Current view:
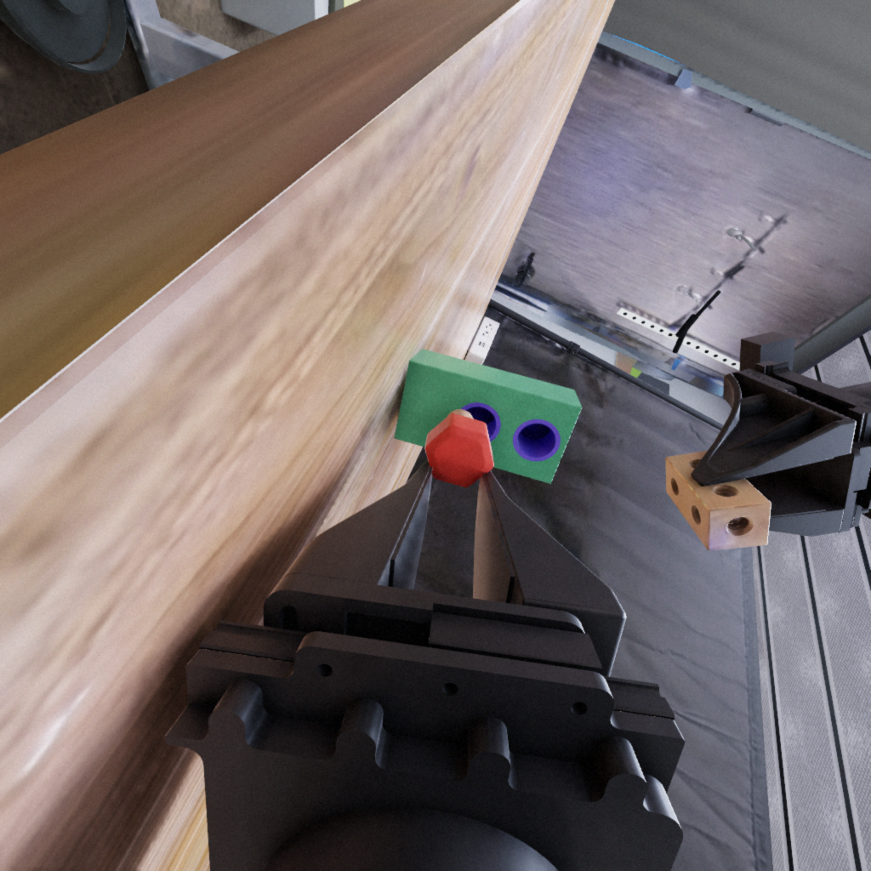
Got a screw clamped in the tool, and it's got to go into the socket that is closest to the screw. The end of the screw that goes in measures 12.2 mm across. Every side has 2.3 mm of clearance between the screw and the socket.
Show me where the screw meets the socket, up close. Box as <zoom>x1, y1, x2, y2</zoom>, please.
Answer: <zoom>410, 370, 520, 480</zoom>
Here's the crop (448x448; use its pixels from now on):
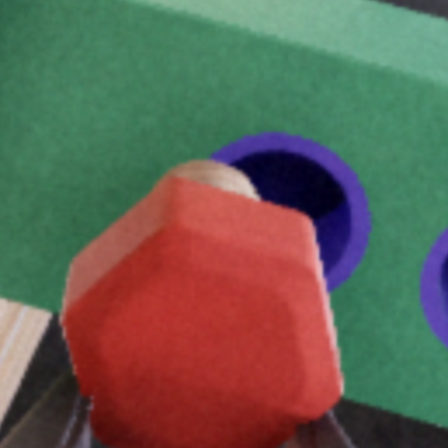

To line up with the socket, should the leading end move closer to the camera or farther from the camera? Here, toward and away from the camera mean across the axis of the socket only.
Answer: farther

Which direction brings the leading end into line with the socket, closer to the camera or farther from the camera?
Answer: farther

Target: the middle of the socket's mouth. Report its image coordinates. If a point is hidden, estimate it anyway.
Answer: x=276, y=221

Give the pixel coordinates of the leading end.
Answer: x=203, y=209

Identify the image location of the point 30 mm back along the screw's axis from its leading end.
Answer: x=202, y=339

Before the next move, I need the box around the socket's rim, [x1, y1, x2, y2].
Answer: [201, 150, 351, 289]

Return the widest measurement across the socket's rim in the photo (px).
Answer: 151 px

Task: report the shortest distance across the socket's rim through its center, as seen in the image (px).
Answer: 138 px

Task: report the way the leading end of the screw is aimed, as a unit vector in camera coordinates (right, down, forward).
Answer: [0.06, -0.42, 0.90]

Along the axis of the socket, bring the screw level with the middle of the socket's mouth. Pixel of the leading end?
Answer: x=212, y=186

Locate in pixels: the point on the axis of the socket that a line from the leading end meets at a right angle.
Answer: x=270, y=245
